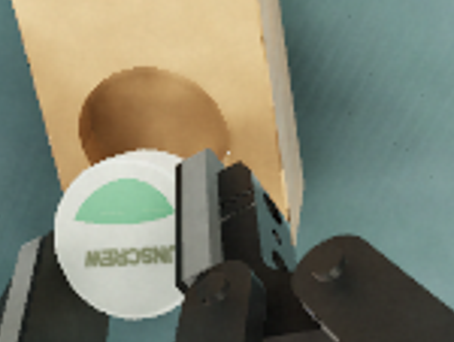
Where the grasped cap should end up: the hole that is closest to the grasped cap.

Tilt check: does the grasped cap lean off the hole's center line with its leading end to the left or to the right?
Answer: Right
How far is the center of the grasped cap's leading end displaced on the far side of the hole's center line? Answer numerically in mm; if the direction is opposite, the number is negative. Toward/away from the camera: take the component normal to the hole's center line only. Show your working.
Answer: Leading end at [150, 227], hole at [153, 137]
Gap along the axis ≈ 19.9 mm
Pushed straight in, it lands at [169, 176]
Its miss has a component of 29.5 px further from the camera
Scale that way ≈ 3.81 px/mm
Offset = 29.5 / 3.81 = 7.7 mm
=> 7.7
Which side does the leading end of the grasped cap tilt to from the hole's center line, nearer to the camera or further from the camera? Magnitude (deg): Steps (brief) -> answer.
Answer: Leading end at [150, 227]
10 mm back along its center line: [133, 235]
If it were straight, that would be at [139, 256]
The difference has a component of 14.0 px nearer to the camera
At about 4.07 px/mm, that's 14.0 / 4.07 = 3.4 mm
Its tail end leans asin(3.4 / 10) = 20° that way, so its leading end points further from the camera
=> Further, 20°
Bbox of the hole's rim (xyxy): [78, 67, 229, 202]
